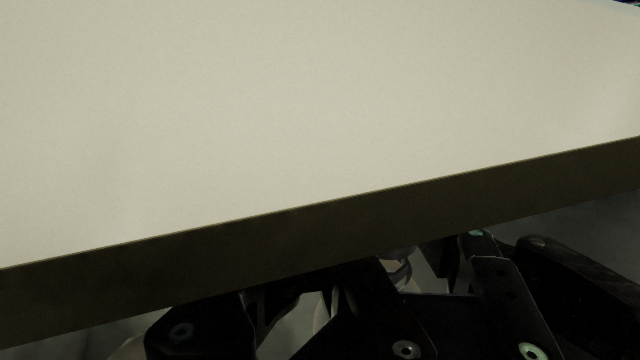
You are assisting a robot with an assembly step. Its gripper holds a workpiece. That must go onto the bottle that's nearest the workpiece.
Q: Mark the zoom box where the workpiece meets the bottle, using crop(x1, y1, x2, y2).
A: crop(320, 210, 430, 320)
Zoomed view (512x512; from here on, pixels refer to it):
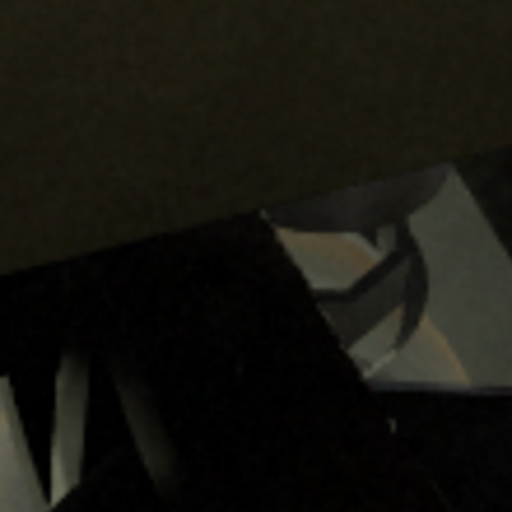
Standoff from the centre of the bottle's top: 6.0 mm
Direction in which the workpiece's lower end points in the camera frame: [0.00, 0.83, 0.56]

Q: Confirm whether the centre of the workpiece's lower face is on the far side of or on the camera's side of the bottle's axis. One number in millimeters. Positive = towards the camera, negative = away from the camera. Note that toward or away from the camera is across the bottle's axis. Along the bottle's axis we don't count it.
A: -5.2

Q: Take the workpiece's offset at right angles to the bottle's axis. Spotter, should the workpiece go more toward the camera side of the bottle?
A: Yes

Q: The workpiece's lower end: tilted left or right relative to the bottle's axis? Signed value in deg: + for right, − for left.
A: +1
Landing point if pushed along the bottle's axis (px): [299, 171]
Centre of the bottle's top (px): [296, 211]

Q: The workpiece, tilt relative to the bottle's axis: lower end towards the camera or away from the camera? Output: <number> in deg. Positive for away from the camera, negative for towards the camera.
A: -4

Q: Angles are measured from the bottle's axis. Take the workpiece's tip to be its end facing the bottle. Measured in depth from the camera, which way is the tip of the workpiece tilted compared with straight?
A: Toward the camera
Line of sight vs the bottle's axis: 41 deg
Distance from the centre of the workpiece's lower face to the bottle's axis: 5.2 mm
